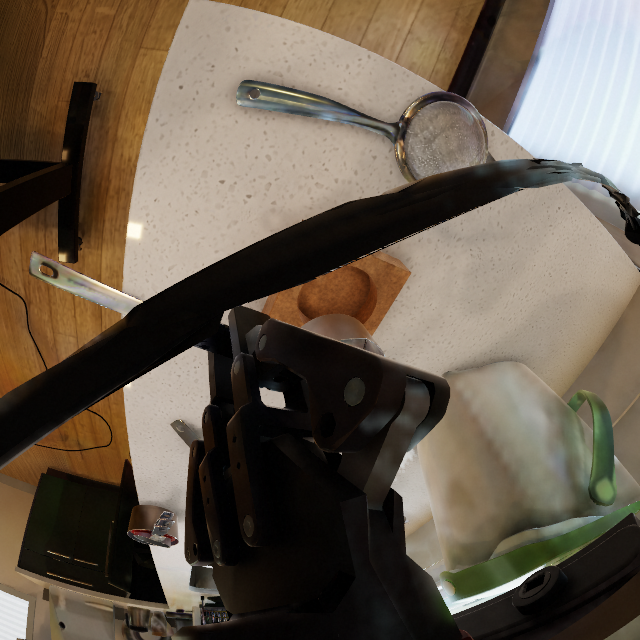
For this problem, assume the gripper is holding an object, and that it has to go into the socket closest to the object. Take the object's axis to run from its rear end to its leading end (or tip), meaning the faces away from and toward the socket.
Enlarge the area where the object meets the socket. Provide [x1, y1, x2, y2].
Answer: [240, 240, 440, 440]
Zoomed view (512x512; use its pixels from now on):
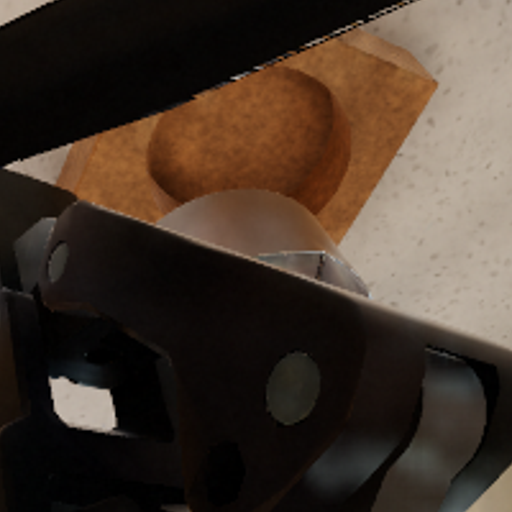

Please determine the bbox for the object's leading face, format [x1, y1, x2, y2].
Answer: [122, 185, 325, 348]

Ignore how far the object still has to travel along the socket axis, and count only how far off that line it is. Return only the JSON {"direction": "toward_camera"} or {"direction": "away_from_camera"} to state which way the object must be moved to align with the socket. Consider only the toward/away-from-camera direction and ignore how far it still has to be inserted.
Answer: {"direction": "toward_camera"}

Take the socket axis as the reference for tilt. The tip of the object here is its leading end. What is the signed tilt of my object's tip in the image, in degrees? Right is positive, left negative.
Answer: -3°

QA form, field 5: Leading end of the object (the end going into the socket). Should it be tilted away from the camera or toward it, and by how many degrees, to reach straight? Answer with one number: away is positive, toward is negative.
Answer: 2°

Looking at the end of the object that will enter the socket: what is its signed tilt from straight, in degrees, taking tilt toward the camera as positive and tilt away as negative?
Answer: 2°

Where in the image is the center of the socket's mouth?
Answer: (250, 160)

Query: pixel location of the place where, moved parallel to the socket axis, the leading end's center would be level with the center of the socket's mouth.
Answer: (203, 200)

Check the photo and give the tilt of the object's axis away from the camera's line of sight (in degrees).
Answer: 43°

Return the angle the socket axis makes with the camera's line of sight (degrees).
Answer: 34°

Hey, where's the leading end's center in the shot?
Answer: (226, 273)
